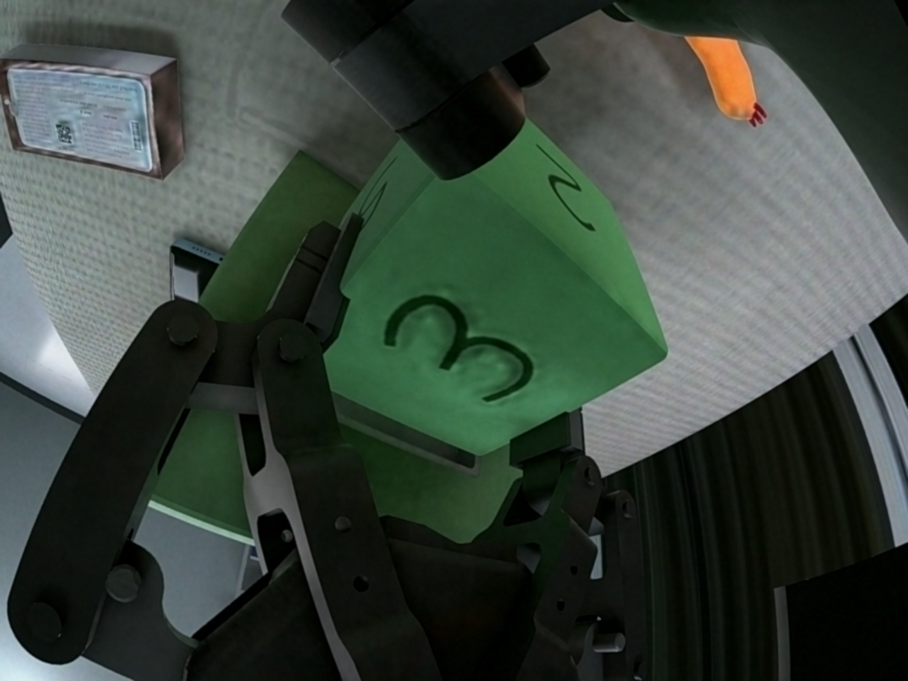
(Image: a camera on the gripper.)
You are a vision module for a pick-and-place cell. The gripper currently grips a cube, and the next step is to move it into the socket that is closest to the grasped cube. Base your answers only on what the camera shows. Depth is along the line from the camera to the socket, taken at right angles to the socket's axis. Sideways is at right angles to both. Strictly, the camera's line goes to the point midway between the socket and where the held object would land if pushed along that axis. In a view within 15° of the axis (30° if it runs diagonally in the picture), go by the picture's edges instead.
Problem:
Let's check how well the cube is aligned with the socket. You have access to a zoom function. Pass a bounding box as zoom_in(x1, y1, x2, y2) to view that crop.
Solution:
zoom_in(70, 80, 610, 620)
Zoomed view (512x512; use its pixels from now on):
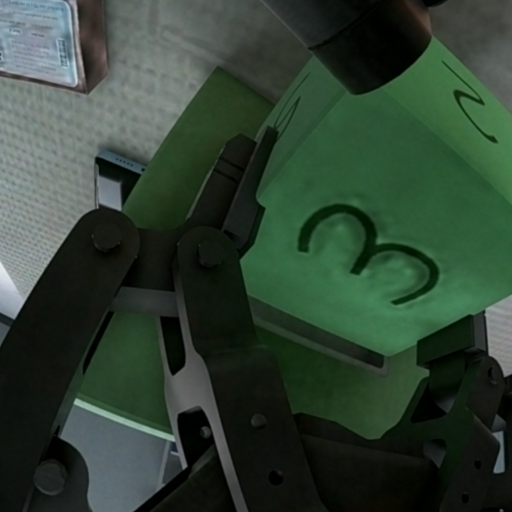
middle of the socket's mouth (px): [321, 257]
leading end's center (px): [318, 239]
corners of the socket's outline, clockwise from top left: [265, 150], [390, 233], [383, 370], [213, 296]
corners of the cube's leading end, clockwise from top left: [258, 132], [389, 218], [387, 359], [201, 275]
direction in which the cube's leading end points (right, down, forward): [-0.66, 0.46, 0.60]
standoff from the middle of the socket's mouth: 12.0 mm
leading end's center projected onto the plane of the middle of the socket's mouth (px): [299, 253]

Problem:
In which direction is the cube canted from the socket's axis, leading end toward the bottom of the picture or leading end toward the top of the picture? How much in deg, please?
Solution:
2.5° down

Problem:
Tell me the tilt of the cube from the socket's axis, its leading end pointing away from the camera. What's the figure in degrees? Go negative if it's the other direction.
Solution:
-1.5

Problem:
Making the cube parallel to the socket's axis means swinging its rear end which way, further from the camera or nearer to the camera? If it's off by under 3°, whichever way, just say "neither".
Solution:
neither

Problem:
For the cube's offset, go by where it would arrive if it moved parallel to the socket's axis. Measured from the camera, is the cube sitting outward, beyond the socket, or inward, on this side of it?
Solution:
Inward

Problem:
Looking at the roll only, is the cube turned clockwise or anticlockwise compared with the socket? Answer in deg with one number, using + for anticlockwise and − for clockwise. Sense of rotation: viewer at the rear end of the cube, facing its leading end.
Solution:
-0.3
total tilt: 2.9°
